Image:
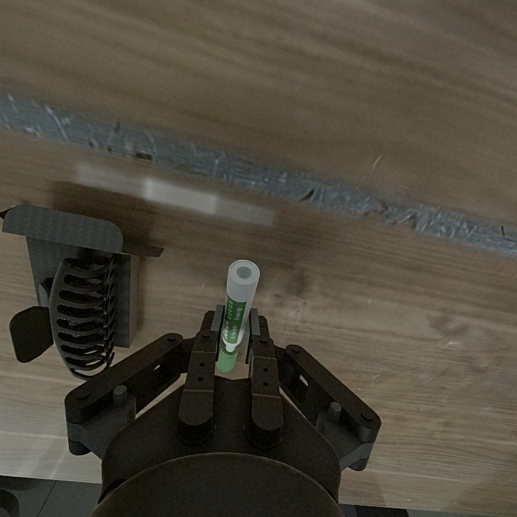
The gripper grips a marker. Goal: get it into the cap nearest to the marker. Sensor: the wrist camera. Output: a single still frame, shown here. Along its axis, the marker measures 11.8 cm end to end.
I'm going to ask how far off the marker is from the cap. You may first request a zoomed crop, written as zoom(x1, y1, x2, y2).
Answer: zoom(170, 280, 270, 380)
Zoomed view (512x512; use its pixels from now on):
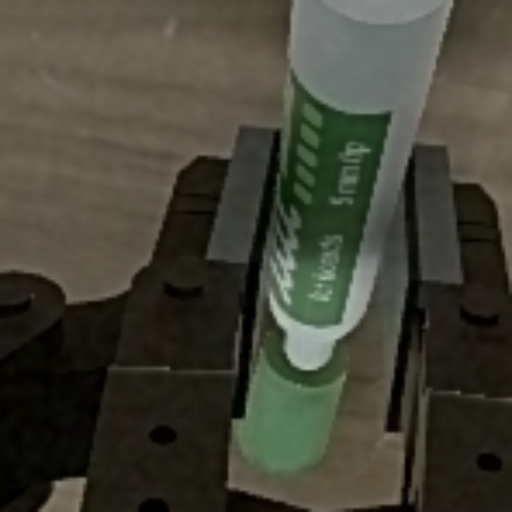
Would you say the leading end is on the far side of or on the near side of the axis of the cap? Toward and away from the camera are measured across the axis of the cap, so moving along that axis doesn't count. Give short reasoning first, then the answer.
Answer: Leading end at [301, 365], cap at [306, 351]
Gap along the axis ≈ 2.3 mm
Pushed straight in, it lands at [298, 374]
Its miss has a component of 24.0 px to the near side
Scale that way ≈ 4.4 px/mm
Offset = 24.0 / 4.4 = 5.5 mm
Answer: near side
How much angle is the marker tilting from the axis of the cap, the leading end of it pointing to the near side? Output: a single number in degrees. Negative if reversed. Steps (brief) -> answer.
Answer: If it were straight, the marker would be seen about 43° from end-on
It's seen about 21° from end-on
Its rear end leans 43 - 21 = 22° to the near side, so its leading end points to the far side
Answer: -22
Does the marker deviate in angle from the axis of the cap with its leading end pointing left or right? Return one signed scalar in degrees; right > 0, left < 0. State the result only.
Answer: 3
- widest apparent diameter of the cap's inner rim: 53 px
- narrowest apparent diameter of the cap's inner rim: 41 px
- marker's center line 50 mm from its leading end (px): [323, 235]
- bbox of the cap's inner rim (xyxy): [280, 330, 332, 373]
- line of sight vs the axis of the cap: 43°
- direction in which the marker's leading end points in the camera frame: [-0.15, 0.64, 0.75]
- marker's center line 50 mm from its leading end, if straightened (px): [365, 147]
